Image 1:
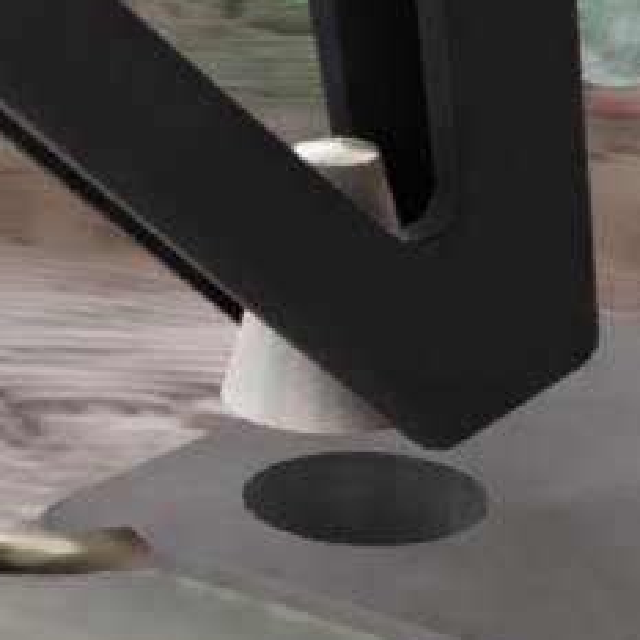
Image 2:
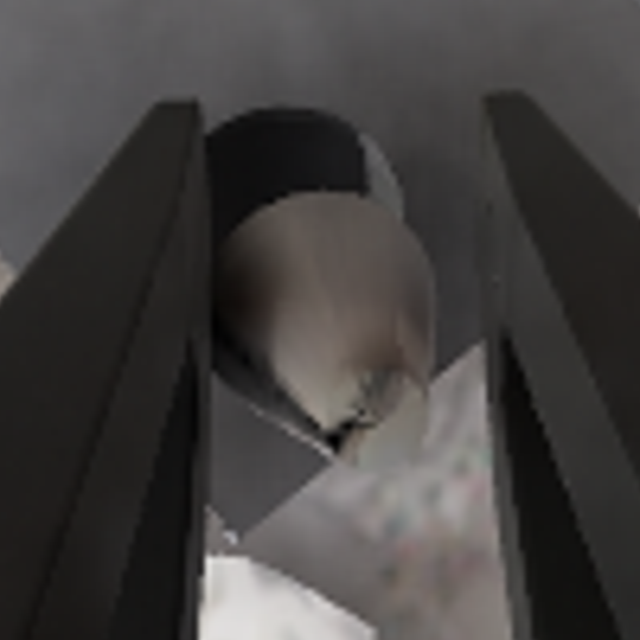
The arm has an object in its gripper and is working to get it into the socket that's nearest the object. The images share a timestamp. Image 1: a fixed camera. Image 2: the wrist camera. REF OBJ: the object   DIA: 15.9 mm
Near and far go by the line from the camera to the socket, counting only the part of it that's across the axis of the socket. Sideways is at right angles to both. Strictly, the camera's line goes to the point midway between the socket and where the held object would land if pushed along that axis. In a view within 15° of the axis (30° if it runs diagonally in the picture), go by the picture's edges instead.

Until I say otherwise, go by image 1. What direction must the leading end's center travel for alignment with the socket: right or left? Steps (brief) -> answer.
Leading end at (334, 396), socket at (366, 498)
Gap along the axis ≈ 8.4 mm
Pushed straight in, it lands at (330, 506)
Its miss has a component of 35.5 px left
Scale that way ≈ 14.06 px/mm
Offset = 35.5 / 14.06 = 2.5 mm
Answer: Right
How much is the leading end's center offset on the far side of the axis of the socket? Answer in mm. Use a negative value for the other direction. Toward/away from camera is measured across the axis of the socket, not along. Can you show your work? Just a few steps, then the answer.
Image 1: leading end at (334, 396), socket at (366, 498)
Image 2: leading end at (318, 307), socket at (281, 229)
Let g be the gap along the axis, d the offset away from image 1's camera, and s the offset to the right in image 1
s ≈ -2.5 mm
In image 1 it looks 7.0 mm out along the axis: 0.93 g + 0.38 d = 7.0
In image 2 it looks 5.6 mm out along the axis: 0.32 g - 0.7 d - 0.64 s = 5.6
Solving: g = 8.3 mm, d = -1.9 mm
Answer: -1.9
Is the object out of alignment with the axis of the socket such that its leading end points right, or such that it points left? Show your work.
Leading end at (334, 396)
10 mm back along its center line: (334, 263)
If it were straight, that would be at (339, 263)
The difference has a component of 4.6 px left
At about 14.26 px/mm, that's 4.6 / 14.26 = 0.3 mm
Its back end leans asin(0.3 / 10) = 2° that way, so its leading end points right
Answer: Right
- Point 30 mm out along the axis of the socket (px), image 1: (381, 99)
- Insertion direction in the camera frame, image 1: [-0.05, 0.93, 0.37]
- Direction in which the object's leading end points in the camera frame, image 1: [-0.02, 0.93, 0.38]
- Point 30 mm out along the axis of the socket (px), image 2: (378, 385)
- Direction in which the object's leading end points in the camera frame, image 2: [-0.19, -0.11, 0.97]
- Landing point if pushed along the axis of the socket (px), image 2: (295, 269)
